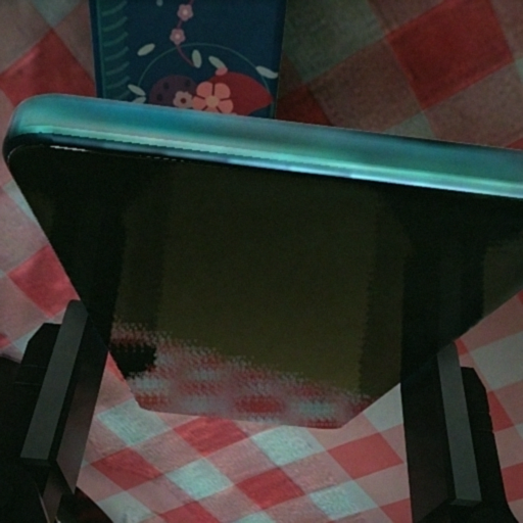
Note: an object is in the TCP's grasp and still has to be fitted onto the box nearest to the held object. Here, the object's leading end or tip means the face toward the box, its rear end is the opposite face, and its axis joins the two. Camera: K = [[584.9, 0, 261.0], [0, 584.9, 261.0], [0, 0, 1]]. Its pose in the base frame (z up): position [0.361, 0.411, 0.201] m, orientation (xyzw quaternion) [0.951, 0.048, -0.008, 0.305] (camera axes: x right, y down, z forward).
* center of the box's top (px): [184, 164]
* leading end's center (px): [260, 331]
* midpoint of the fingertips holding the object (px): [261, 331]
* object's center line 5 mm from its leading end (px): [259, 351]
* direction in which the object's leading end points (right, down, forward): [0.08, -0.90, 0.43]
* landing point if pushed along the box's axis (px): [268, 219]
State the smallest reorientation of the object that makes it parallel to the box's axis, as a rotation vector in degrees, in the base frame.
[-29, 0, 0]
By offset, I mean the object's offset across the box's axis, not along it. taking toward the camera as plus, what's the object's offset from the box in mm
-13.1 mm
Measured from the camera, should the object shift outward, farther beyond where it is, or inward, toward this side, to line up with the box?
Inward
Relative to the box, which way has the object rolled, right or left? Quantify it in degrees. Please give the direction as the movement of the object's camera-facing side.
right, 2°
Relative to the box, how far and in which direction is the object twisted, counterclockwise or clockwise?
It's twisted 2° clockwise.
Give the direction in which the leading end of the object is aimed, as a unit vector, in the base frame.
[0.00, 0.48, -0.87]
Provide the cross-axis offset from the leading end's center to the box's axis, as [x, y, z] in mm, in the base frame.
[-26.6, 16.2, 0.0]
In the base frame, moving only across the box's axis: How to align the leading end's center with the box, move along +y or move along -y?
+y
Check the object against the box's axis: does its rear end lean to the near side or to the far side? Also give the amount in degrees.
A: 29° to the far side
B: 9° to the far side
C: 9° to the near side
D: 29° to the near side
A
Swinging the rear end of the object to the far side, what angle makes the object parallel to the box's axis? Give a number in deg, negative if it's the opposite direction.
-29
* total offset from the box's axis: 31.2 mm
